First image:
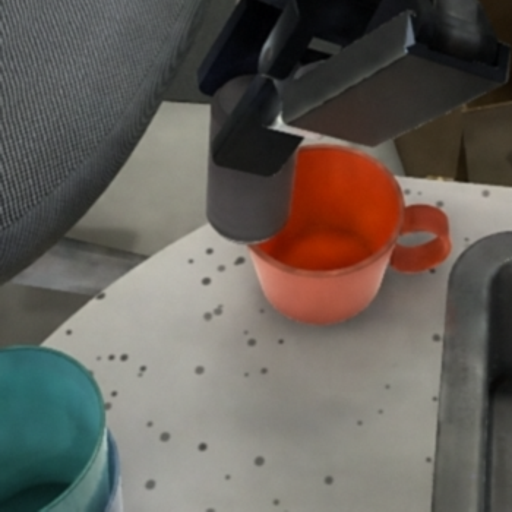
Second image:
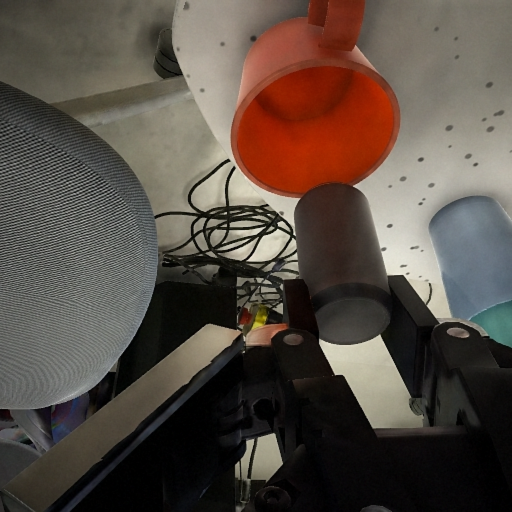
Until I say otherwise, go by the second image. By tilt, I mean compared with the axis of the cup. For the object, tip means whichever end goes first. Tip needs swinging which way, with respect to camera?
Toward the camera.

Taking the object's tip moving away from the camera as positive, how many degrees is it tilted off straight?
7°

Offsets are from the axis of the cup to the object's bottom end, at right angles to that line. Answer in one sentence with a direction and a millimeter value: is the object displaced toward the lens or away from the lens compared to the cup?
It is displaced 27 mm away from the lens.

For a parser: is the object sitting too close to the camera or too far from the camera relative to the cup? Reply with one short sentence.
It is too far from the camera.

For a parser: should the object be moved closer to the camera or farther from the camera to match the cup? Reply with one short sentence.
It should be moved closer to the camera.

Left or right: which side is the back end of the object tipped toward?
Left

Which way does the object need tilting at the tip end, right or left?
Left
